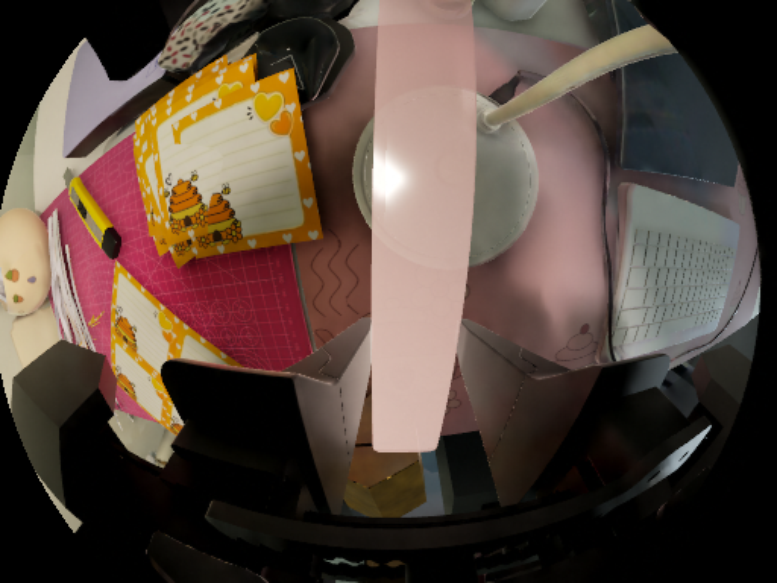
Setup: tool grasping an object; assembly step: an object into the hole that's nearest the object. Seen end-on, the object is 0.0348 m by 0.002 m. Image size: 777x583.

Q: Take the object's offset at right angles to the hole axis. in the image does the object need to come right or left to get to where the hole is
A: left
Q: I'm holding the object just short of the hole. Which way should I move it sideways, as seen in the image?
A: Left.
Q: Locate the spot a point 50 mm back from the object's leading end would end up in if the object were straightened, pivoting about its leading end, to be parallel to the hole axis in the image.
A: (389, 383)
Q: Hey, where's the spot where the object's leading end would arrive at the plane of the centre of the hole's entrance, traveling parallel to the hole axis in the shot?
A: (405, 454)
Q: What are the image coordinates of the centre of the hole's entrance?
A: (371, 444)
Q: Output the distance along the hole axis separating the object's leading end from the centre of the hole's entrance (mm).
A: 3 mm
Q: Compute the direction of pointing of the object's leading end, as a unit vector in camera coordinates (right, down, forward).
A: [-0.02, 0.94, 0.35]
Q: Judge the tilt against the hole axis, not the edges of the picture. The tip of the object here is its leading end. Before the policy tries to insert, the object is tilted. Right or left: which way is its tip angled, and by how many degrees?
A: Left, 11 degrees
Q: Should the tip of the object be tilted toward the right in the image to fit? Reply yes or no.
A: yes
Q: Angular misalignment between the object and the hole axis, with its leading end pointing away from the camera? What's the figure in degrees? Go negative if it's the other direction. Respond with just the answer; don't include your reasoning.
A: 4
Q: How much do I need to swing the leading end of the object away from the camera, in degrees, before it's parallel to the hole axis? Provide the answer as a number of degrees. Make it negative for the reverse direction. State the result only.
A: -4
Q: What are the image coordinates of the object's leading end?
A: (404, 450)
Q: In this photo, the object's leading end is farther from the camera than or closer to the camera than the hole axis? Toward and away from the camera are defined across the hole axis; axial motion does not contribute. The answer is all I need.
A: Closer
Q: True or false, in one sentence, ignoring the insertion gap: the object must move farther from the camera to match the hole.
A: True, it must move farther from the camera.
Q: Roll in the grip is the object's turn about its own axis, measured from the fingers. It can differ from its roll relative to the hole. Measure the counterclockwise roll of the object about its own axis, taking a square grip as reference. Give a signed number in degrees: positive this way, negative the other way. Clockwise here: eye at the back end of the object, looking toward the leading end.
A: 1
